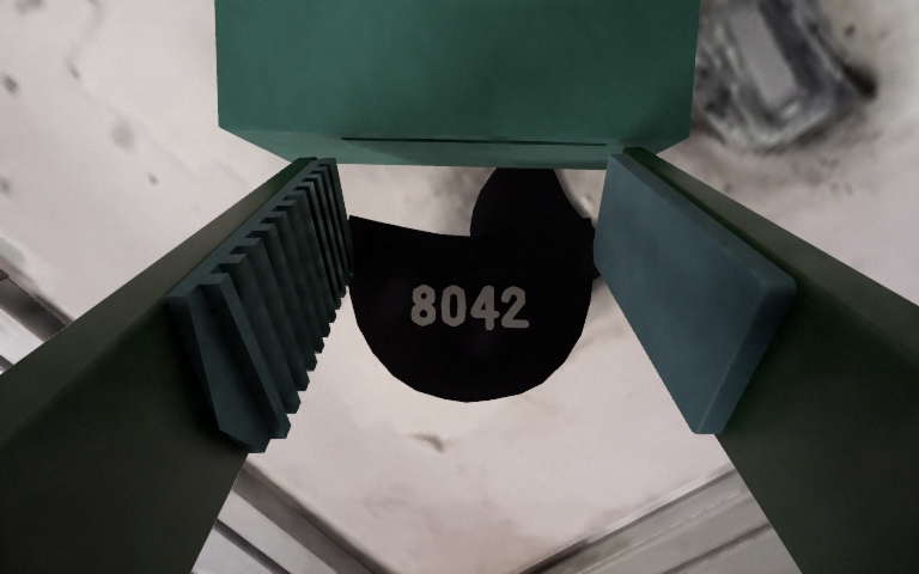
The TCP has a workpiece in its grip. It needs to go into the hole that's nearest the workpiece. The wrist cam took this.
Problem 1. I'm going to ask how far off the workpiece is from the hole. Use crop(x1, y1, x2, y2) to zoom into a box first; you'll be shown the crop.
crop(260, 44, 790, 574)
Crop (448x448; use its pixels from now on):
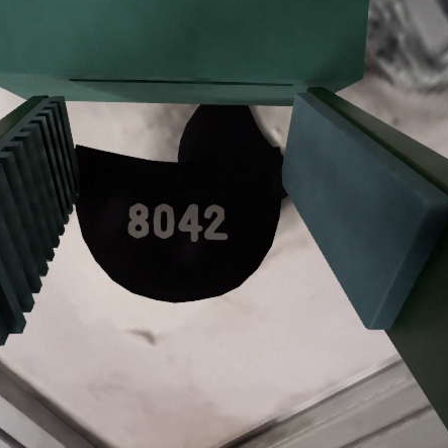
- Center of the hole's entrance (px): (180, 82)
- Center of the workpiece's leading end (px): (177, 144)
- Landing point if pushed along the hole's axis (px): (179, 86)

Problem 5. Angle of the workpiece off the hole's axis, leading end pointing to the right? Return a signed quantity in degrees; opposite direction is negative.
-0.2

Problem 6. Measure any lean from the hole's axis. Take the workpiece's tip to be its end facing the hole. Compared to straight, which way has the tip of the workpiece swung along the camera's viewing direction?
Away from the camera

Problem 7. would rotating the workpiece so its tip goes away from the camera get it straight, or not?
no

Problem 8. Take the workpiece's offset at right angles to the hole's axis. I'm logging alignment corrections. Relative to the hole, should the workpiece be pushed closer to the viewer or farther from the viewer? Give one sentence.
It should be pushed closer to the viewer.

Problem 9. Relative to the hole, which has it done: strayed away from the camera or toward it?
away
